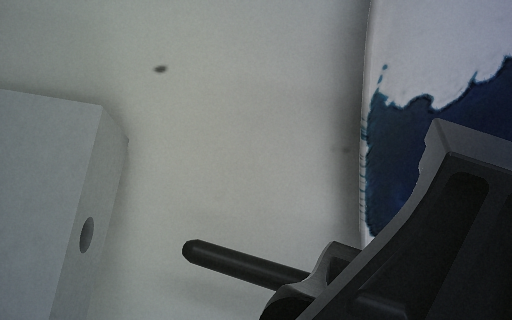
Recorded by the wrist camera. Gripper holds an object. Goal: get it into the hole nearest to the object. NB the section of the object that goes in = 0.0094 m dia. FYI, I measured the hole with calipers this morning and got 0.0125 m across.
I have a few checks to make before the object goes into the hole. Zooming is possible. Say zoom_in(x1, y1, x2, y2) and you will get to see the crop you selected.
zoom_in(40, 30, 330, 320)
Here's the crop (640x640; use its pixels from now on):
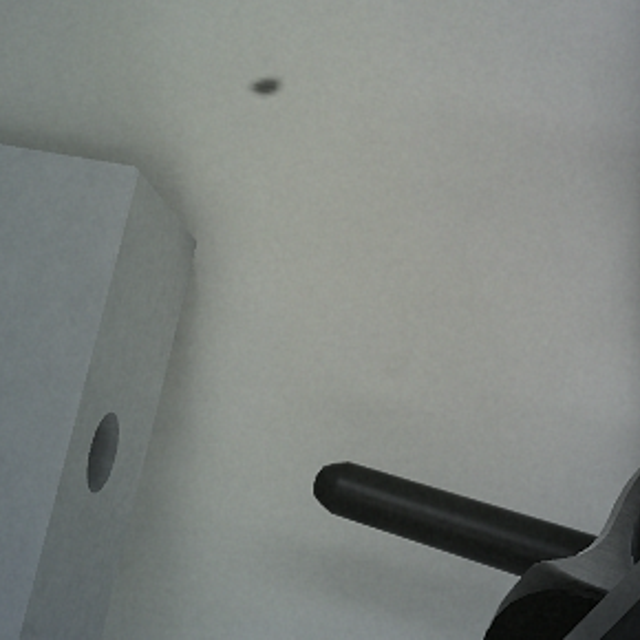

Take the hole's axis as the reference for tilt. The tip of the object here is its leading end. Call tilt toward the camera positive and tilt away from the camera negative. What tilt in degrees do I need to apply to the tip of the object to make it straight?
-5°

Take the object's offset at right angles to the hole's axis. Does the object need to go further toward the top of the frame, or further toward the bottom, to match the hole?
Further toward the bottom

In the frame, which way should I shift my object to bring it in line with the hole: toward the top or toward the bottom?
bottom

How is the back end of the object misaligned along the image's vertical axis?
Tilted down

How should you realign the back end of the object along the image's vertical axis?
Tilt it up
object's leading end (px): (315, 479)
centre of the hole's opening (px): (103, 452)
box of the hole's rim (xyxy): [86, 411, 118, 493]
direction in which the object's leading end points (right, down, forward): [-0.95, -0.30, 0.00]
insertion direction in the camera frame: [-0.98, -0.17, 0.06]
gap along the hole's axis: 3.30 cm
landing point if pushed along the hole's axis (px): (105, 442)
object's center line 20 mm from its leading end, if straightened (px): (444, 502)
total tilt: 9°
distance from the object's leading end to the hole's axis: 0.16 cm
